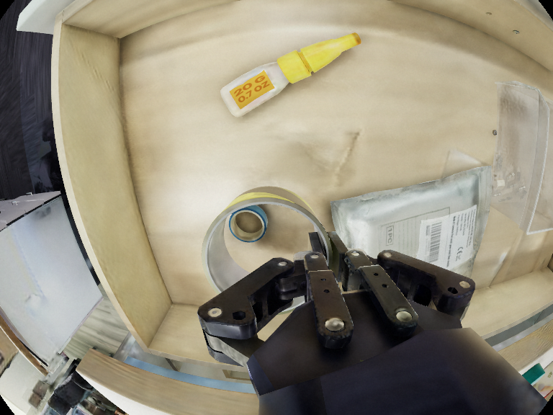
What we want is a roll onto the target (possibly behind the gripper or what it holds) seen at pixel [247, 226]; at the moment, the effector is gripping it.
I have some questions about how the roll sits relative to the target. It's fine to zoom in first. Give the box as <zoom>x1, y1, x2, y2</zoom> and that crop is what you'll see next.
<zoom>160, 180, 330, 350</zoom>
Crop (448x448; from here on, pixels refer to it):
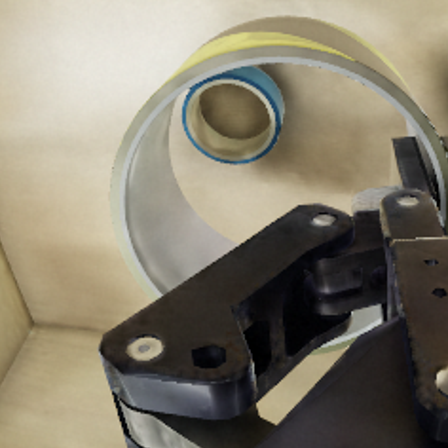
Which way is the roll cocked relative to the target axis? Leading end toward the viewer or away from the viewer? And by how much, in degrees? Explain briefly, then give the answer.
If it were straight, the roll would be seen about 30° from end-on
It's seen about 20° from end-on
Its rear end leans 30 - 20 = 10° toward the viewer, so its leading end points away from the viewer
=> away, 10°
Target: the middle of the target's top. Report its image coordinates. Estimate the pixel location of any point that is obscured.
(230, 121)
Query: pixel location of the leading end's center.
(287, 149)
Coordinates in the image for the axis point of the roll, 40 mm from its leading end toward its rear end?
(282, 199)
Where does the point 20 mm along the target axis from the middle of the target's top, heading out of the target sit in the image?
(217, 150)
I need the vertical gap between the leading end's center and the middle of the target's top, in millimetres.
9.9 mm
